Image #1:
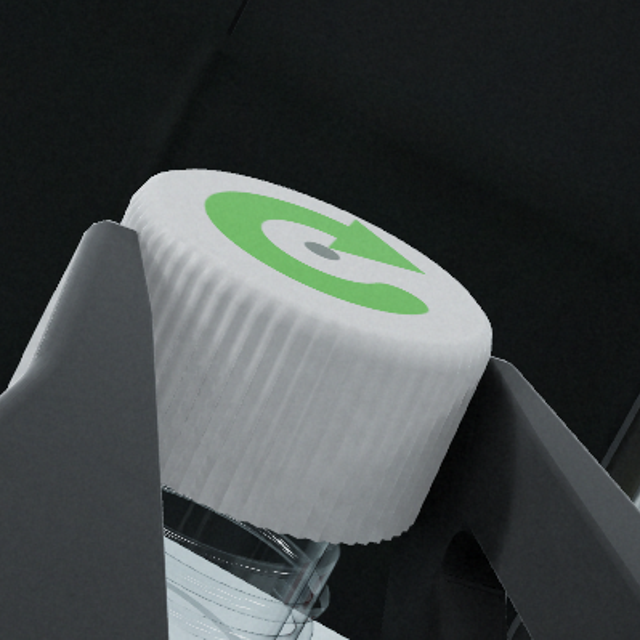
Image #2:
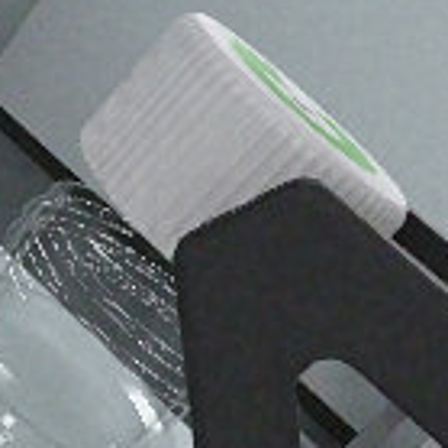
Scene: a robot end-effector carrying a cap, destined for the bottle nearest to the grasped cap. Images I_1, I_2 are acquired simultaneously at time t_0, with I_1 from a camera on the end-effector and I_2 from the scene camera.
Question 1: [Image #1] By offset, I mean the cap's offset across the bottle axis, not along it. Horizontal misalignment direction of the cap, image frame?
right
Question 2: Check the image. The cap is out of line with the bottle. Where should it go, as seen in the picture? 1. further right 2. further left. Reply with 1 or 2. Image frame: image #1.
2
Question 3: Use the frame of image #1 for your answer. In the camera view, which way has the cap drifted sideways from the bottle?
To the right
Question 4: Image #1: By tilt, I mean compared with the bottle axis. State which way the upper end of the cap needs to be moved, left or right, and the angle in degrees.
Right, 3 degrees
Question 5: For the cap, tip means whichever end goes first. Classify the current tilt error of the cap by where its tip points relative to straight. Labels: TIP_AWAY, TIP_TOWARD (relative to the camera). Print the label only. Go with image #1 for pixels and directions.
TIP_AWAY
